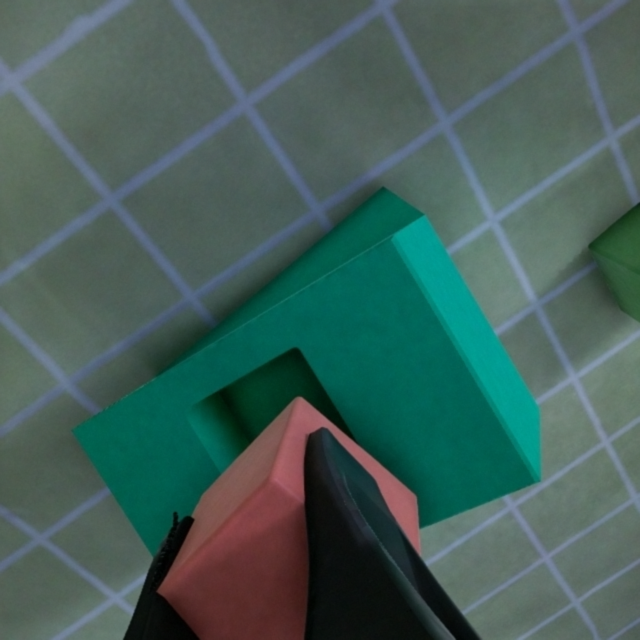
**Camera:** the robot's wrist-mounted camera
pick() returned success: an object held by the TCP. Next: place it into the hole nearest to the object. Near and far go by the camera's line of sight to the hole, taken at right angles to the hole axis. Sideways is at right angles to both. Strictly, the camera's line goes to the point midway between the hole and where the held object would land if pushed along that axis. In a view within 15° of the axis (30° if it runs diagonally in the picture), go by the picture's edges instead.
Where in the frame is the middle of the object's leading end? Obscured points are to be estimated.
(307, 497)
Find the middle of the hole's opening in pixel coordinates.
(277, 445)
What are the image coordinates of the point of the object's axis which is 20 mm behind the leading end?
(296, 552)
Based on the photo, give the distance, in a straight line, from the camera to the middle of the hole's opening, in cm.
16.0 cm
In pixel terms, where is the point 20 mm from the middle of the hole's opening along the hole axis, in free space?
(243, 486)
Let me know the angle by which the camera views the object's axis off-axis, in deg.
31°
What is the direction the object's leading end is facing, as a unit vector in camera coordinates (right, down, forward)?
[0.09, -0.27, 0.96]
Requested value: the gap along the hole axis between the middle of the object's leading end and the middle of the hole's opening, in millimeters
9.6 mm
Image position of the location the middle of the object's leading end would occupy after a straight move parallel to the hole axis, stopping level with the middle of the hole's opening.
(320, 477)
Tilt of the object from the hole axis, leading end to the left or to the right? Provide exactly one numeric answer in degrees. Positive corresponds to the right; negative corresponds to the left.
-11
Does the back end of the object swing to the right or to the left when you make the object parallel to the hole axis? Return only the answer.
left
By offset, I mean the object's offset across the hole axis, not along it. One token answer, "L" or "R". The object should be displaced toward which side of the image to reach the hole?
L
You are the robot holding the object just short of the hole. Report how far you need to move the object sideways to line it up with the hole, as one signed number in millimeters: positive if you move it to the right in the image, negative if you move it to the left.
-12.4 mm
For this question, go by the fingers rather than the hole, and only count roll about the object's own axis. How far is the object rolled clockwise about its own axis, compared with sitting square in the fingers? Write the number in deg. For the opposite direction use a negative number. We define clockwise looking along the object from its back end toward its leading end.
-12
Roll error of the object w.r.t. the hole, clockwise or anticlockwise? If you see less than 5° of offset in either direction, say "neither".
anticlockwise
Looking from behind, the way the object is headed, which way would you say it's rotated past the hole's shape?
Counterclockwise.
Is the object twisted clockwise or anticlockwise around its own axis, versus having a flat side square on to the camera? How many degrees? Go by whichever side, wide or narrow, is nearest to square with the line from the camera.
clockwise, 31°
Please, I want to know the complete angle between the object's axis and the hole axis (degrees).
12°
